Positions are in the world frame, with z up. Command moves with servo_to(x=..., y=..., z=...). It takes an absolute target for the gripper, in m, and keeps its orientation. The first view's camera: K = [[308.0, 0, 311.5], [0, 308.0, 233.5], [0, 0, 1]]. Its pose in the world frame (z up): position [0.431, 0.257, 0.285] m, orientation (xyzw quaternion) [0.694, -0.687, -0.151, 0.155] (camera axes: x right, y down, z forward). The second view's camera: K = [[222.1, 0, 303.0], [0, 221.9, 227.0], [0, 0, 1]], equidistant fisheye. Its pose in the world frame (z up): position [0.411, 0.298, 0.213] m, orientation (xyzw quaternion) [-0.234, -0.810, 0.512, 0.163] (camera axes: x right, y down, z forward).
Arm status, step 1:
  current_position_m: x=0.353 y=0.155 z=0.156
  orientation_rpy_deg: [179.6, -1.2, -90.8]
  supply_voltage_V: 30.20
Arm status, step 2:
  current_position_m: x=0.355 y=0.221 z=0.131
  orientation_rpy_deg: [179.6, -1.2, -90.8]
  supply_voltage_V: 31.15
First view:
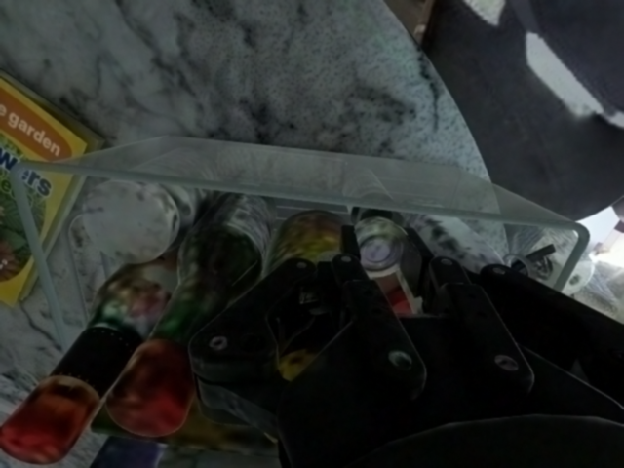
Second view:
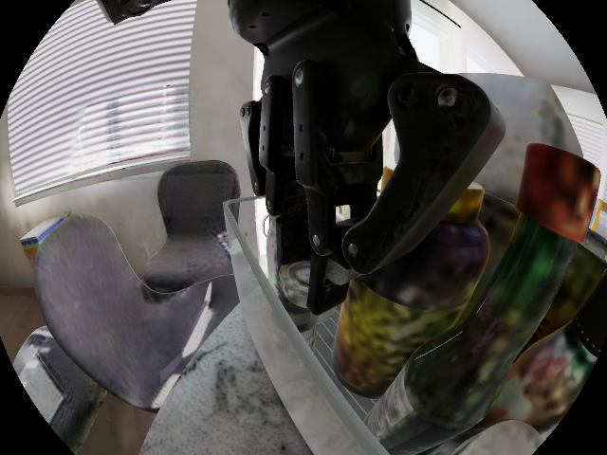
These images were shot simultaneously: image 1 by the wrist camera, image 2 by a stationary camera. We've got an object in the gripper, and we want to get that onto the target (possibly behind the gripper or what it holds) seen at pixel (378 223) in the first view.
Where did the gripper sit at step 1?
x=0.353 y=0.155 z=0.156

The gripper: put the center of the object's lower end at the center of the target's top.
servo_to(x=0.362, y=0.218, z=0.124)
